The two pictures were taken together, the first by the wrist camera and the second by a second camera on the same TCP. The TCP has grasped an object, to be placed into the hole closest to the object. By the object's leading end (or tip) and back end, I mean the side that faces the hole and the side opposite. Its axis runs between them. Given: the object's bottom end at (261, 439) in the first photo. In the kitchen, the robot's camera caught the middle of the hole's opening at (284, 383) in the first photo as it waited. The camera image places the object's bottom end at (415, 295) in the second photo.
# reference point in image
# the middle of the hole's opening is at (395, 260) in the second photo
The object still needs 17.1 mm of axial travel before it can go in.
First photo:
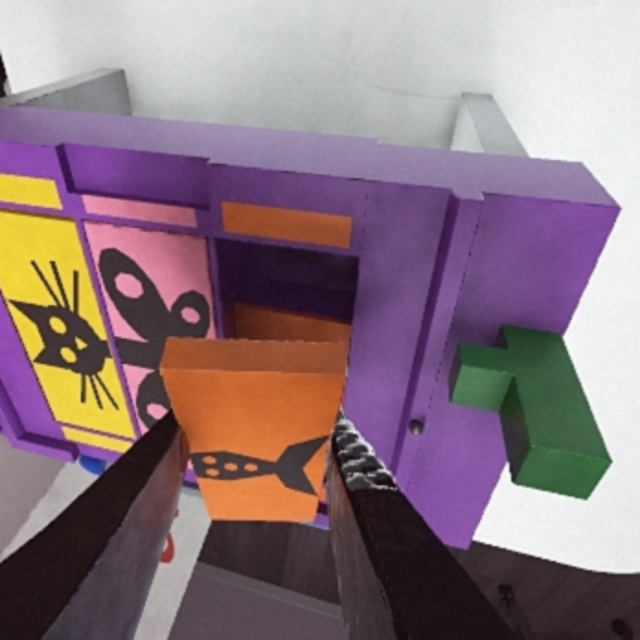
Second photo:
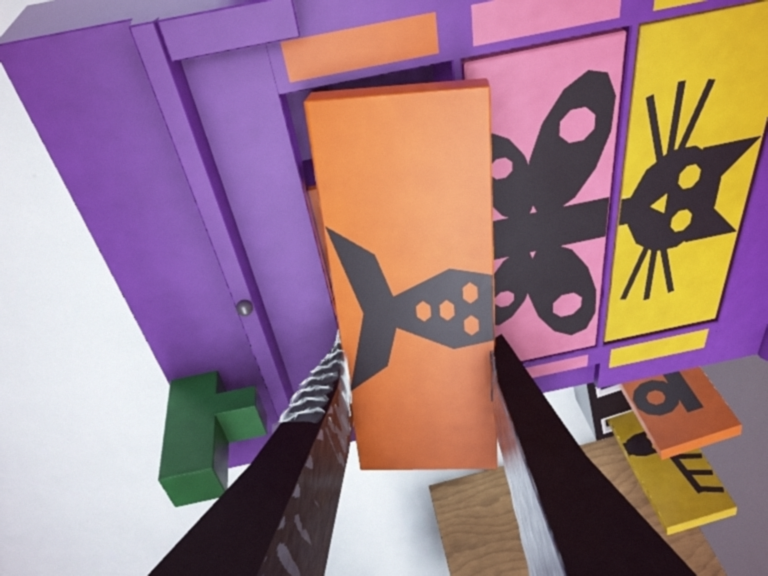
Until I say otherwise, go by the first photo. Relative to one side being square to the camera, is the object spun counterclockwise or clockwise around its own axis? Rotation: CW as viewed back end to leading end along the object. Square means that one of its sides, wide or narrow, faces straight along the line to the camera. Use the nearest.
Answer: counterclockwise
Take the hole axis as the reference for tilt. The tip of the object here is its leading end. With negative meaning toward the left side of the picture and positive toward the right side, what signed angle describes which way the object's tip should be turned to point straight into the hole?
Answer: +14°
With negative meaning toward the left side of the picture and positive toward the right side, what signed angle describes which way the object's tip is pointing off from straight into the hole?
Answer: -14°
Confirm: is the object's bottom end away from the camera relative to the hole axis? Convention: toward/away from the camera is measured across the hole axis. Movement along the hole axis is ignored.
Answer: yes
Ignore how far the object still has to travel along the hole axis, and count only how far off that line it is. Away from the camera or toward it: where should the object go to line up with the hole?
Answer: Toward it
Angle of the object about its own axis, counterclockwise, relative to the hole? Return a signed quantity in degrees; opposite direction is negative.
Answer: -3
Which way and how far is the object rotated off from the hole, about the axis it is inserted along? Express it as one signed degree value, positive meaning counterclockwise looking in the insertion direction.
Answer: -3°
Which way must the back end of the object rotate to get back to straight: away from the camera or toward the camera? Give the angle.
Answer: Toward the camera, 9°
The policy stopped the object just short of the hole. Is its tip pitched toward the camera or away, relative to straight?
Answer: Its tip is pitched toward the camera.
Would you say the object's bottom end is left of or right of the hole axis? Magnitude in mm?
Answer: left, 1.3 mm
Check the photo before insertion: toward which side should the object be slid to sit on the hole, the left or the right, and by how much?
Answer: The right, 1.3 mm
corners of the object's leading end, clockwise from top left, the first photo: (167, 336), (345, 342), (314, 498), (212, 495)
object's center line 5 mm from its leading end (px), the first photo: (259, 459)
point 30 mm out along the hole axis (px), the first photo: (252, 482)
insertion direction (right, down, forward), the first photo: [0.22, -0.51, 0.83]
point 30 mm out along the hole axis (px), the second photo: (419, 345)
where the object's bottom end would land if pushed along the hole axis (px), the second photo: (401, 250)
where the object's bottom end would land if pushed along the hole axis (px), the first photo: (278, 388)
